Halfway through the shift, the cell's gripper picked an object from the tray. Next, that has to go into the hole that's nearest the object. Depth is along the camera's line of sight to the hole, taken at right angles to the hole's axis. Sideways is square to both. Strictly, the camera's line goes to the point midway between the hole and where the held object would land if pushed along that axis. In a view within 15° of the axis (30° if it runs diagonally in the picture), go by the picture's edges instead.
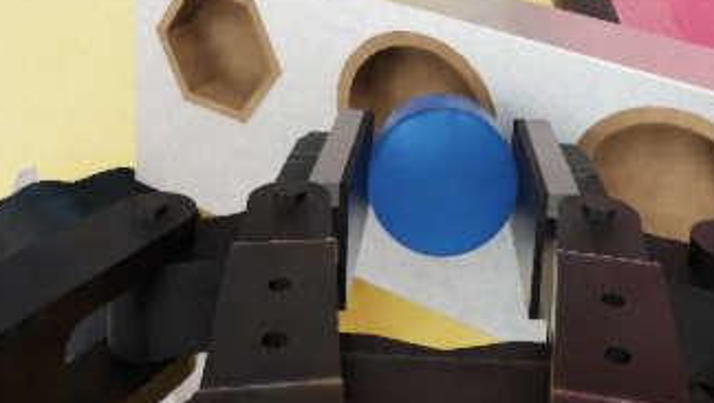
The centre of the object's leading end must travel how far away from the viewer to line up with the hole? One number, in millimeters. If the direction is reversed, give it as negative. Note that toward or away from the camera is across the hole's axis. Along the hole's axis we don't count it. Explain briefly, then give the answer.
Leading end at x=441, y=162, hole at x=413, y=117
Gap along the axis ≈ 9.0 mm
Pushed straight in, it lands at x=457, y=144
Its miss has a component of 13.3 px toward the viewer
Scale that way ≈ 3.64 px/mm
Offset = 13.3 / 3.64 = 3.7 mm
Final answer: 3.7

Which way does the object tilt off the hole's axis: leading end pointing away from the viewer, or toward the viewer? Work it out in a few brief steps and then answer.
Leading end at x=441, y=162
10 mm back along its center line: x=441, y=174
If it were straight, that would be at x=420, y=185
The difference has a component of 18.4 px toward the viewer
At about 3.99 px/mm, that's 18.4 / 3.99 = 4.6 mm
Its rear end leans asin(4.6 / 10) = 27° that way, so its leading end points away from the viewer
Final answer: Away

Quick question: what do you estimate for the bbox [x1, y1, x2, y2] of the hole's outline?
[348, 45, 482, 186]

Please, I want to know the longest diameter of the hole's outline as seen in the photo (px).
151 px

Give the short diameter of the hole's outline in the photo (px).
122 px

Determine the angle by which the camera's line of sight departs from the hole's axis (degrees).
36 degrees
